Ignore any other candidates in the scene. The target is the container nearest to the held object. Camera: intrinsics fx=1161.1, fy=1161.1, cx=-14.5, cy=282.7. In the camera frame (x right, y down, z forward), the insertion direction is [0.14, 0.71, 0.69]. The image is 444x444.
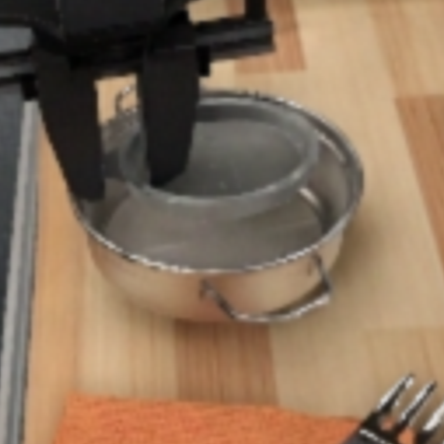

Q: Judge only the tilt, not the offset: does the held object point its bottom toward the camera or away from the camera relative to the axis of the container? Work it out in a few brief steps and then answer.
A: If it were straight, the held object would be seen about 51° from end-on
It's seen about 57° from end-on
Its tail end leans 57 - 51 = 6° away from the camera, so its bottom points toward the camera
Final answer: toward
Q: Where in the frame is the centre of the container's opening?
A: (212, 172)
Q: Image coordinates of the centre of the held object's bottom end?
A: (217, 168)
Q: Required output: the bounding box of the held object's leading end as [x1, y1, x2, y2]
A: [125, 120, 313, 222]
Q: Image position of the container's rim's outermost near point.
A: (212, 268)
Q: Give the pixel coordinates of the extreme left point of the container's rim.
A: (73, 175)
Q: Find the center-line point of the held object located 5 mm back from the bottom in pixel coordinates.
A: (216, 155)
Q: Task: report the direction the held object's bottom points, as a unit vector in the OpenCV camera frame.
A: [0.17, 0.78, 0.60]
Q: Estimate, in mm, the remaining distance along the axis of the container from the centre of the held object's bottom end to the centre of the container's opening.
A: 6.0 mm
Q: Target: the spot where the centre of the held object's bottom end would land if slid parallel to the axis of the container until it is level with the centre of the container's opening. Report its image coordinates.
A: (217, 182)
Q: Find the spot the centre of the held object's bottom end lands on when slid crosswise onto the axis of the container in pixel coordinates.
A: (211, 158)
